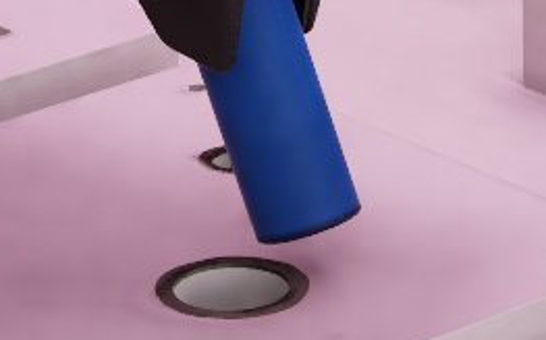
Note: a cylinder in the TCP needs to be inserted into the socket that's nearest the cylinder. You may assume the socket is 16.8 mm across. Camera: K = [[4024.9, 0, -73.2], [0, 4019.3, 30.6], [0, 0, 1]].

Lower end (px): [310, 226]
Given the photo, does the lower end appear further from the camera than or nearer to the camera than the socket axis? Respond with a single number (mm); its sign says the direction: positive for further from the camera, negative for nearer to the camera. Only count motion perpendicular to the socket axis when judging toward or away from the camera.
5.2
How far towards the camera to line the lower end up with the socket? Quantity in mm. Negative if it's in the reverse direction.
5.2
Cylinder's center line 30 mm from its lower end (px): [244, 33]
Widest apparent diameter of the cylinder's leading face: 110 px
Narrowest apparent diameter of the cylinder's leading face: 18 px
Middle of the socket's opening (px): [231, 286]
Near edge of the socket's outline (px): [231, 310]
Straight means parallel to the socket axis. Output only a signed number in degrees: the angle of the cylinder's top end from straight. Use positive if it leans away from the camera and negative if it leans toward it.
13
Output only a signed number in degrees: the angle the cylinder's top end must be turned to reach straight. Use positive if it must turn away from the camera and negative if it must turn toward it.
-13
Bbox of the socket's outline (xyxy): [173, 263, 289, 310]
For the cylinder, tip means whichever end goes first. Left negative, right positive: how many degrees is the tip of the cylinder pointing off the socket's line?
16°
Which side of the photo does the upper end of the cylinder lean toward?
The left.
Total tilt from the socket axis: 21°
